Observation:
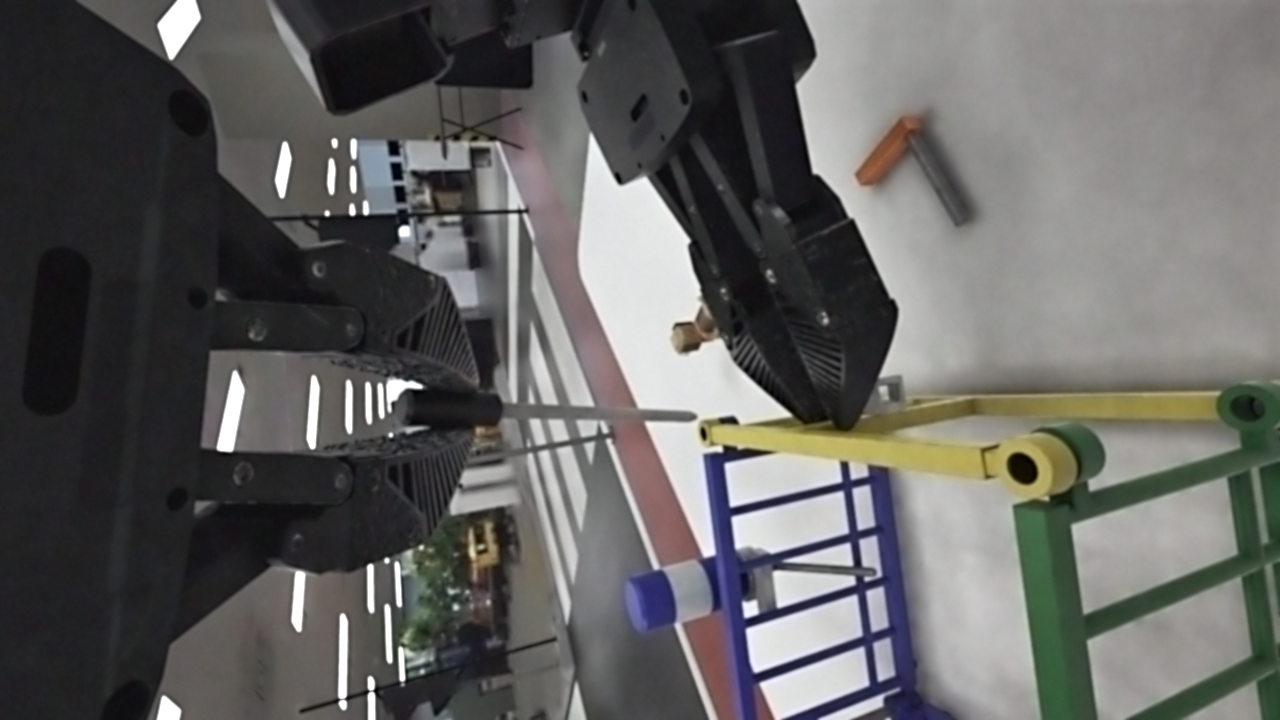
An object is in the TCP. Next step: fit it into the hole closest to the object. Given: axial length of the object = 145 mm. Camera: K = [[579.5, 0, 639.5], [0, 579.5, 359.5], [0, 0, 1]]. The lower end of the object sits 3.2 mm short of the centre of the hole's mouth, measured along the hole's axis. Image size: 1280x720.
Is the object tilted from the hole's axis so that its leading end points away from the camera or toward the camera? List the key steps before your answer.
If it were straight, the object would be seen about 65° from end-on
It's seen about 41° from end-on
Its back end leans 65 - 41 = 24° toward the camera, so its leading end points away from the camera
Answer: away
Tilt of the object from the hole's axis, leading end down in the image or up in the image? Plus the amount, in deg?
down, 7 degrees
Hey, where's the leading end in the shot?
(695, 416)
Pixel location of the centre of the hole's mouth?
(703, 434)
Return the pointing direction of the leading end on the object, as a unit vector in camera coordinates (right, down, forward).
[0.73, 0.09, 0.68]
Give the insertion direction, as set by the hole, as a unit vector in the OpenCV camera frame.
[0.93, -0.11, 0.34]
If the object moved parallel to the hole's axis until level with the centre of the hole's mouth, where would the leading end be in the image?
(701, 415)
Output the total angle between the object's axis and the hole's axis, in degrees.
26 degrees
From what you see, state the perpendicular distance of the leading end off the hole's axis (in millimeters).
9.0 mm
